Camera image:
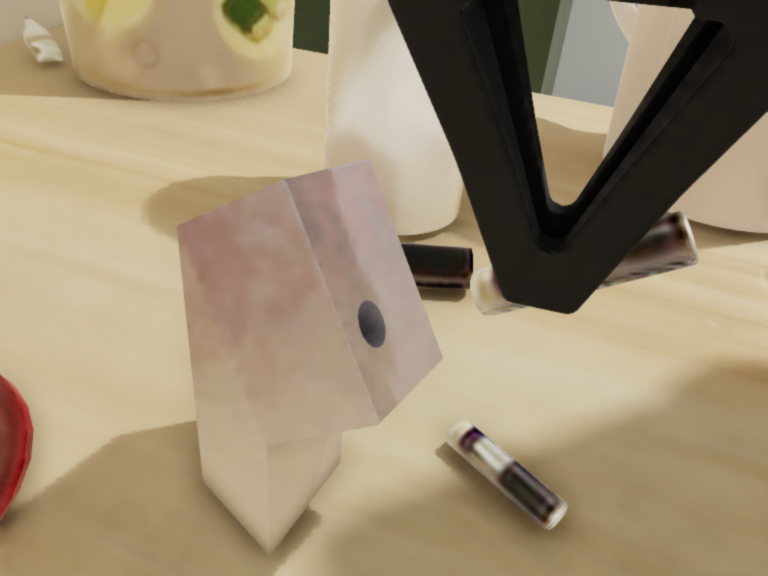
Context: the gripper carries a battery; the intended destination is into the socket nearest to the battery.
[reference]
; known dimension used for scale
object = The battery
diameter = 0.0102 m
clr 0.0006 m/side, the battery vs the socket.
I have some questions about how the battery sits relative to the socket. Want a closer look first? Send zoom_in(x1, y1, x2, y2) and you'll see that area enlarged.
zoom_in(330, 200, 580, 450)
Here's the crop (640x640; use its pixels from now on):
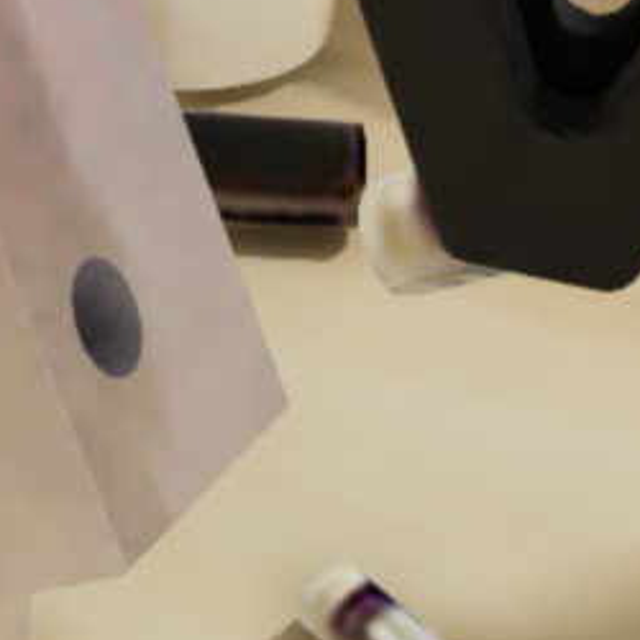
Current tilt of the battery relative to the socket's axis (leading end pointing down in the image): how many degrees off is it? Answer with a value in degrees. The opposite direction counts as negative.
-0.1
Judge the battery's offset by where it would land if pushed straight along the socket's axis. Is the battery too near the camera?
No
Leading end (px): (374, 244)
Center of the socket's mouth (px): (108, 317)
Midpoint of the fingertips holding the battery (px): (543, 229)
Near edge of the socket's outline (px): (75, 326)
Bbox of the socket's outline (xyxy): [71, 257, 142, 378]
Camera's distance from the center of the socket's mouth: 16.1 cm
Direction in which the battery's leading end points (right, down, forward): [-0.83, 0.25, 0.49]
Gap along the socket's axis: 27 mm
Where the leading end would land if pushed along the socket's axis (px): (112, 316)
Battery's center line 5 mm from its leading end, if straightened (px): (428, 229)
